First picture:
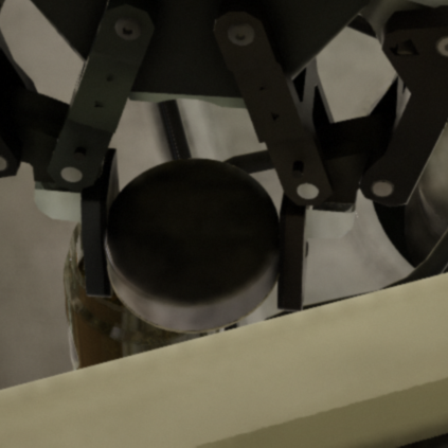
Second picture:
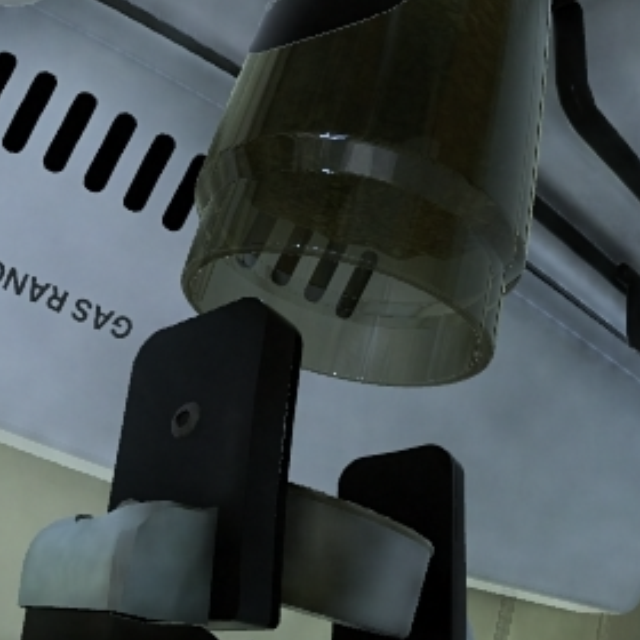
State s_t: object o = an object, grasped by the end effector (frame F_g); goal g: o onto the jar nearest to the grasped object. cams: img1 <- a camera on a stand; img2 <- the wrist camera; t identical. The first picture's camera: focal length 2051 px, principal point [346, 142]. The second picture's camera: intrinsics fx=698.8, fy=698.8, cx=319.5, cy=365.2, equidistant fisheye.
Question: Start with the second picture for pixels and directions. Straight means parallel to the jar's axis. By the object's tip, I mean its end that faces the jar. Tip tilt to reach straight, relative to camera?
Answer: 3° toward the camera.
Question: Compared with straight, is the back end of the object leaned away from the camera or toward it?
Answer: Toward the camera
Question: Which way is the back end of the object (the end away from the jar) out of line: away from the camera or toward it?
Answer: Toward it
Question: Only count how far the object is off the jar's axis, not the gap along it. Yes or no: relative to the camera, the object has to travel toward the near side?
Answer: Yes
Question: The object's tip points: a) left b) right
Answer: b
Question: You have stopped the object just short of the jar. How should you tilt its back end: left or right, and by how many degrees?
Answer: Right, 3°
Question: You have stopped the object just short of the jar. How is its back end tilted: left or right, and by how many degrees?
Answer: Left, 3°
